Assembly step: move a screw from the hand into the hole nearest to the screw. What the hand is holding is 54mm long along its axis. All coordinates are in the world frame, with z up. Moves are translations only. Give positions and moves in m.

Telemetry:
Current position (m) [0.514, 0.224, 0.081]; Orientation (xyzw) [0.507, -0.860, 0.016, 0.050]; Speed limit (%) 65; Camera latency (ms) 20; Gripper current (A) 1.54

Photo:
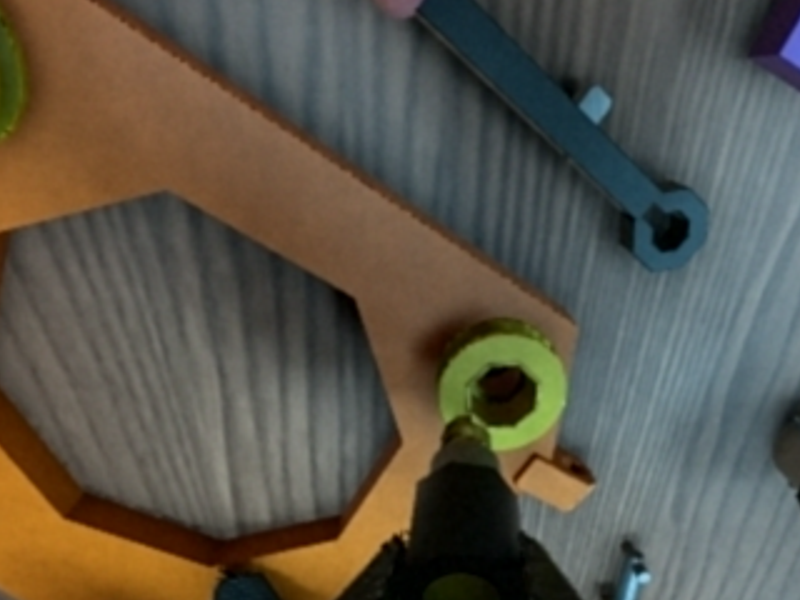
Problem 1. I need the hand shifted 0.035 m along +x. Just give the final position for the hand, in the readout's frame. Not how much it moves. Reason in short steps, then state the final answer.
Now at [0.514, 0.224, 0.081]
Move by [0.035, 0.000, 0.000]
x: 0.514 + 0.035 = 0.549
y: 0.224 + 0.000 = 0.224
z: 0.081 + 0.000 = 0.081
Answer: [0.549, 0.224, 0.081]
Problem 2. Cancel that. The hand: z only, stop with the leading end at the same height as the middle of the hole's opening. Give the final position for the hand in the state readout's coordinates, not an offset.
[0.514, 0.224, 0.069]
